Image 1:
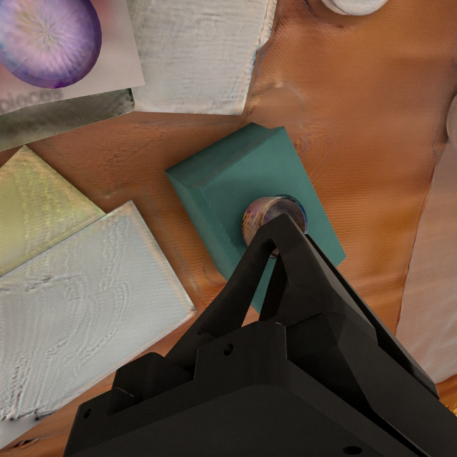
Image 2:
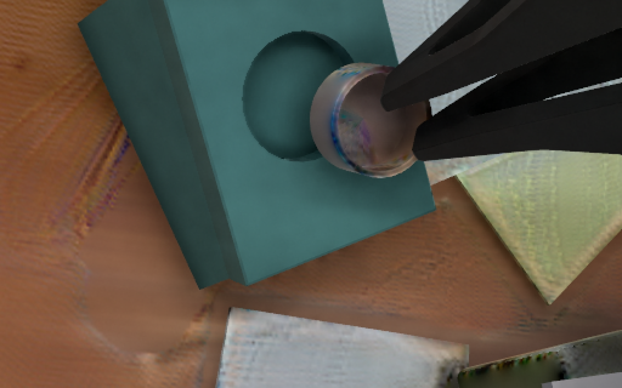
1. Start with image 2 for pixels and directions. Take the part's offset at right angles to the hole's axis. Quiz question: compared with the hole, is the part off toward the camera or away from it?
Away from it

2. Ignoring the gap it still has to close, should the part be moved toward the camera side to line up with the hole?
Yes

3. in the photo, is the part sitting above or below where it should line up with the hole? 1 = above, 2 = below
2

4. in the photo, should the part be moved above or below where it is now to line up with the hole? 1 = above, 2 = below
1

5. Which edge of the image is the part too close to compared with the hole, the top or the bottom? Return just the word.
bottom
